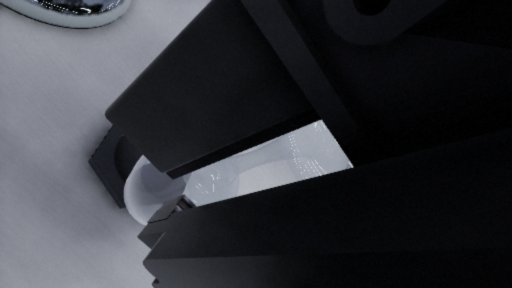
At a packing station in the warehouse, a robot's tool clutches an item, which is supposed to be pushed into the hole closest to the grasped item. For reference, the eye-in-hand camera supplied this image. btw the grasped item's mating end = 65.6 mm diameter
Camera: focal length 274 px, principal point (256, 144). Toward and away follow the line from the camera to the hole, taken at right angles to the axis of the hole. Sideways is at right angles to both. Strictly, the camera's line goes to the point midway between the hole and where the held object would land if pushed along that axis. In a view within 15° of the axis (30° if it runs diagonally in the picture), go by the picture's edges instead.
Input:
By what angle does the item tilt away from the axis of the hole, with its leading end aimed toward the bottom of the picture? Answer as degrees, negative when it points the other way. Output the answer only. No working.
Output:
-0.4
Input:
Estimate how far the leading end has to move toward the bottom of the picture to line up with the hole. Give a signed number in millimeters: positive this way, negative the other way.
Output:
-32.8
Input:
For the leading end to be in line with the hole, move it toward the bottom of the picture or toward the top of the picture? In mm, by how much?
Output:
Up, 32.8 mm
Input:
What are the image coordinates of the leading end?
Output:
(158, 192)
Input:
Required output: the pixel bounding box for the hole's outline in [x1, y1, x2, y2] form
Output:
[114, 125, 183, 192]
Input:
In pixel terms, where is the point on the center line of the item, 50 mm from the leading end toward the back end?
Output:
(182, 184)
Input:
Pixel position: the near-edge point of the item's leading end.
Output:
(127, 210)
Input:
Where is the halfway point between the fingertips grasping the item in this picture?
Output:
(340, 111)
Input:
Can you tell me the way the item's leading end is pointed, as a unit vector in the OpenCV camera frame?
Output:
[-0.65, 0.26, 0.72]
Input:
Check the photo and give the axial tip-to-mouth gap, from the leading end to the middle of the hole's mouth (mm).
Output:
4.4 mm
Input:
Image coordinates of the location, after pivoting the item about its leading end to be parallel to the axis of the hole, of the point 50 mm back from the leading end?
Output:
(182, 184)
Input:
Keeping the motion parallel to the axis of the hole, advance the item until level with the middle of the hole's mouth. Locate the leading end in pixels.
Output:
(156, 193)
